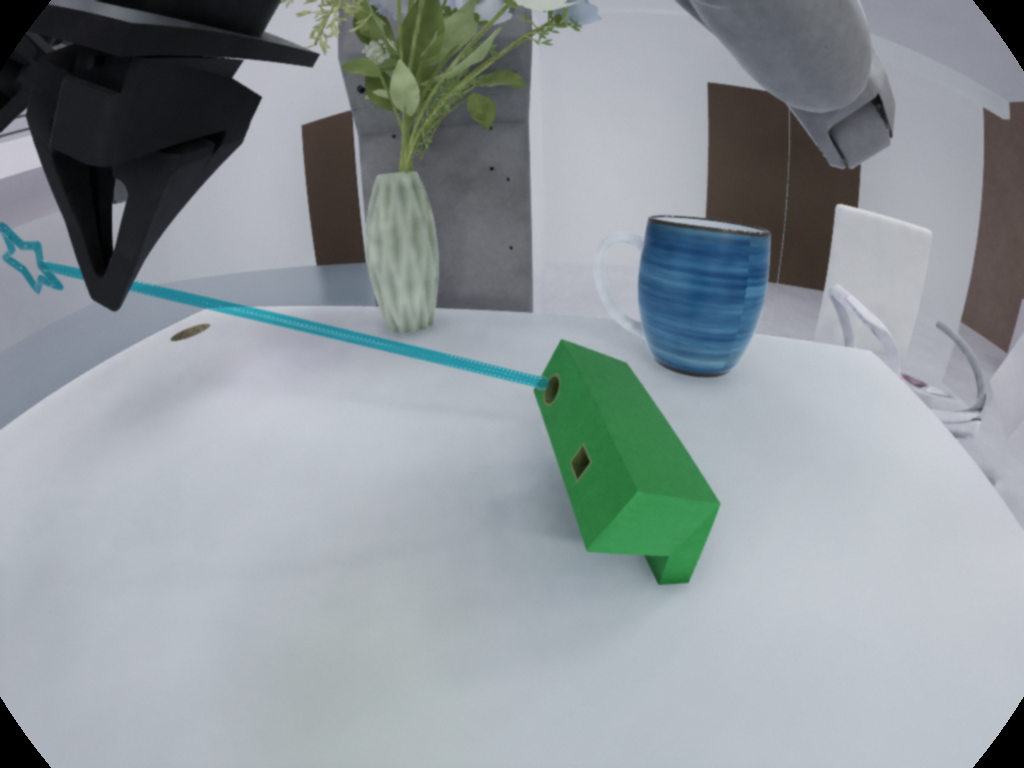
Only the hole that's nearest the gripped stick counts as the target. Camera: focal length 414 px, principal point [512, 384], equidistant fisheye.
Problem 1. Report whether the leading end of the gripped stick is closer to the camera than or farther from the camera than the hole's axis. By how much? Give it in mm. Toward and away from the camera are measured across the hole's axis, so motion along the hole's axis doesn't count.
2.9 mm farther

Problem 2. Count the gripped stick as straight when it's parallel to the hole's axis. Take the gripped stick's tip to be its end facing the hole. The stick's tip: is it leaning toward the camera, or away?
toward

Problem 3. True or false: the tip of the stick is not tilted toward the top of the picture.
False
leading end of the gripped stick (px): [547, 384]
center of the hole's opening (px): [551, 389]
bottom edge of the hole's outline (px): [547, 403]
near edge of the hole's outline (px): [557, 391]
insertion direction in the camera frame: [0.90, 0.26, 0.34]
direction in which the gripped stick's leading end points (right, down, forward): [0.92, 0.22, 0.31]

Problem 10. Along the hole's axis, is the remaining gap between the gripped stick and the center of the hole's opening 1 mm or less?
yes
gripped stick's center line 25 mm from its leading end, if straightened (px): [481, 364]
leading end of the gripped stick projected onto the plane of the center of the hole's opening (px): [549, 384]
